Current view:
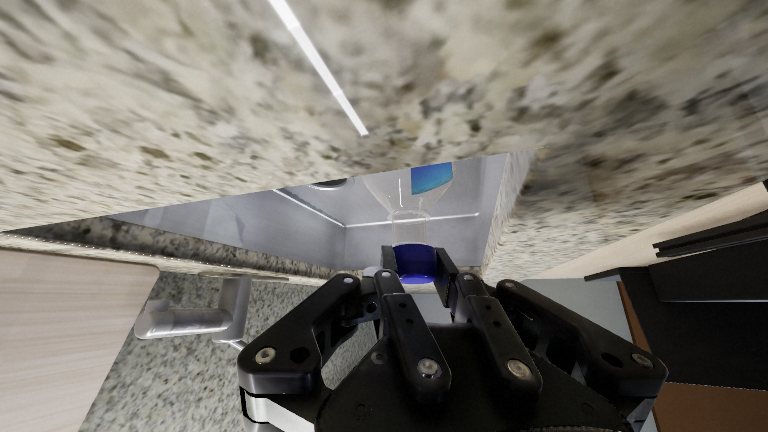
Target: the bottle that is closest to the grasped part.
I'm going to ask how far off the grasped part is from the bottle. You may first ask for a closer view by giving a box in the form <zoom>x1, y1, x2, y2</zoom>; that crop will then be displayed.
<zoom>360, 200, 460, 300</zoom>
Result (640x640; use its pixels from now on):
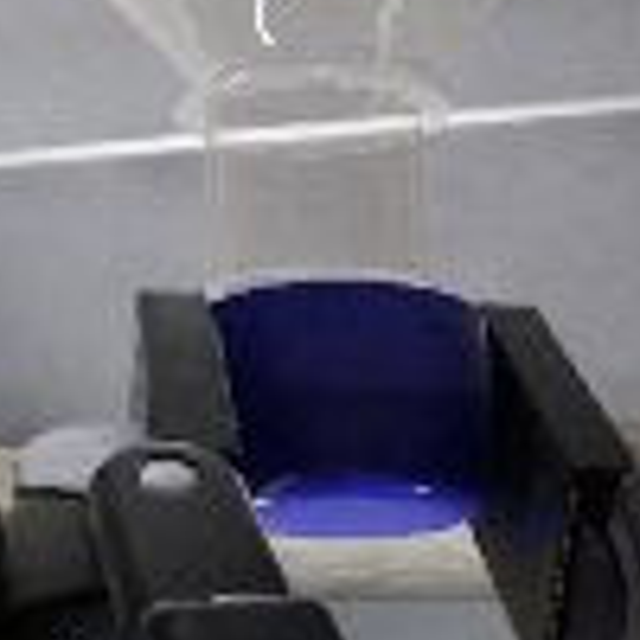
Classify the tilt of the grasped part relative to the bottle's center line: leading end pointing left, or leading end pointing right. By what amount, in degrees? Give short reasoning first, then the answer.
Leading end at [337, 323]
10 mm back along its center line: [340, 420]
If it were straight, that would be at [340, 421]
The difference has a component of 0.3 px left
At about 10.0 px/mm, that's 0.3 / 10.0 = 0.0 mm
Its tail end leans asin(0.0 / 10) = 0° that way
Final answer: 0 degrees
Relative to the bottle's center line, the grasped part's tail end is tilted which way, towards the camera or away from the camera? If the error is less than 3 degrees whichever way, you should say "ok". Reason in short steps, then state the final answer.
If it were straight, the grasped part would be seen about 79° from end-on
It's seen about 73° from end-on
Its tail end leans 79 - 73 = 6° towards the camera, so its leading end points away from the camera
Final answer: Towards
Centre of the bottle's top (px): [316, 292]
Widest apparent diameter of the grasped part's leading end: 293 px
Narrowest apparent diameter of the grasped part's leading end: 84 px
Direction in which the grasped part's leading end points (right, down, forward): [0.02, -0.91, 0.41]
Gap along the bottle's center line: 6.2 mm
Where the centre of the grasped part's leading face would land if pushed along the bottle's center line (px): [336, 264]
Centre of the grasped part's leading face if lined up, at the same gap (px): [317, 346]
